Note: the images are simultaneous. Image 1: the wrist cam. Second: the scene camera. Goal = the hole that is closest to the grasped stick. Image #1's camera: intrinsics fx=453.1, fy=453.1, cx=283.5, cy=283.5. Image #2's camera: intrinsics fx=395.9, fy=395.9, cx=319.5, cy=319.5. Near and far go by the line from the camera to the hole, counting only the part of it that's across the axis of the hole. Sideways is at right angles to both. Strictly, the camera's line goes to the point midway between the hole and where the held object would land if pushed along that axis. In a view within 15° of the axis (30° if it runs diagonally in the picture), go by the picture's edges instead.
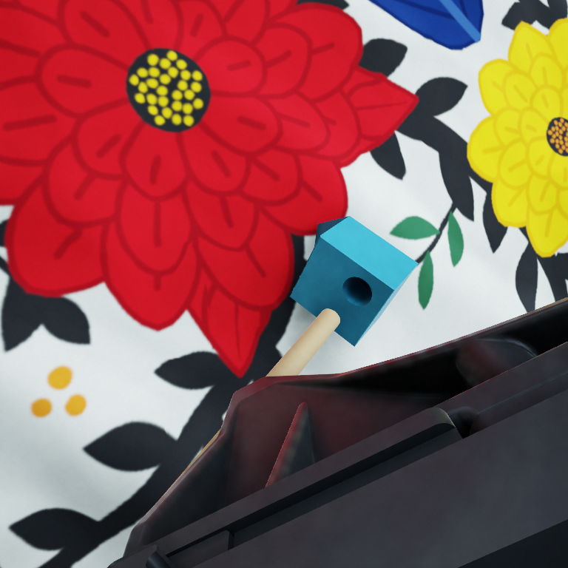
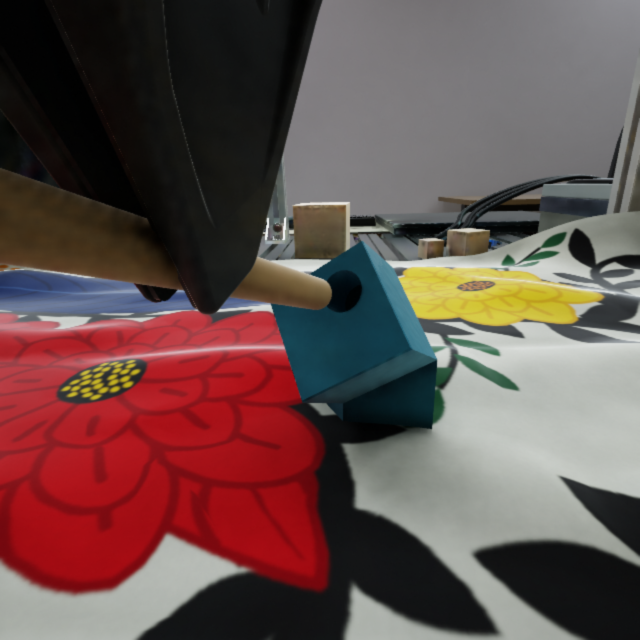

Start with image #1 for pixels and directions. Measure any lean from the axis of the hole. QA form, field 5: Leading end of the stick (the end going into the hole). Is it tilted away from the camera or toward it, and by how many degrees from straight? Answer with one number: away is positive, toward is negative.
-11°
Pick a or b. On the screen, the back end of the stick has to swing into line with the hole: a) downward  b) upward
b
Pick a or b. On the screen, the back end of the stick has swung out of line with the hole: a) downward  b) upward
a
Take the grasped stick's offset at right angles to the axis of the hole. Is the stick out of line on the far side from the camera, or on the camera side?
On the far side from the camera, 5 mm.
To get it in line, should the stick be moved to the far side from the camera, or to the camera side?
To the camera side, 5 mm.
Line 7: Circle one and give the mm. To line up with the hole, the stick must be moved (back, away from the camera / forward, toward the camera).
Forward, toward the camera, 5 mm
